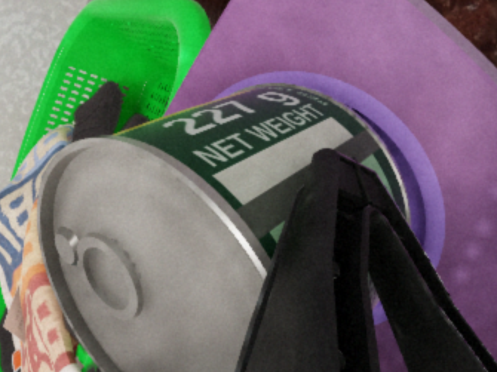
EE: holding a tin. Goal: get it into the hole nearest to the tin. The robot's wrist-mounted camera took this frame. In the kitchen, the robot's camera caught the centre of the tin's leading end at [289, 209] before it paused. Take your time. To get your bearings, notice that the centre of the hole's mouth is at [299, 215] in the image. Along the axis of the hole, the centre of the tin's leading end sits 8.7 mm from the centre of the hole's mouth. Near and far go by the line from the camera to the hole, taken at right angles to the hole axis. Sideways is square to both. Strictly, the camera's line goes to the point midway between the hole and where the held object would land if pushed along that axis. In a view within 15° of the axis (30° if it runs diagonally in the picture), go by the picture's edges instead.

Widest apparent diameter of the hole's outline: 249 px
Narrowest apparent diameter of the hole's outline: 206 px
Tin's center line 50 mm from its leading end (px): [171, 294]
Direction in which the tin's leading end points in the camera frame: [0.61, -0.40, 0.68]
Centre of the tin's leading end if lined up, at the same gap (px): [288, 228]
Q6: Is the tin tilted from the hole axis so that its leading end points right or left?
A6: Right
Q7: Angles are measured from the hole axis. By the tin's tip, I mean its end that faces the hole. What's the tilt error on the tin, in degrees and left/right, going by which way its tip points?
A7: 6.5° right
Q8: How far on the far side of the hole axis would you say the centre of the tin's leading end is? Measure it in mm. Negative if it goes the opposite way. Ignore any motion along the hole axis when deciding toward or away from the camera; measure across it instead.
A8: -5.2
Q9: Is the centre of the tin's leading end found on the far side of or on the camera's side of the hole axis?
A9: Camera's side
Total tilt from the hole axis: 6.9 deg
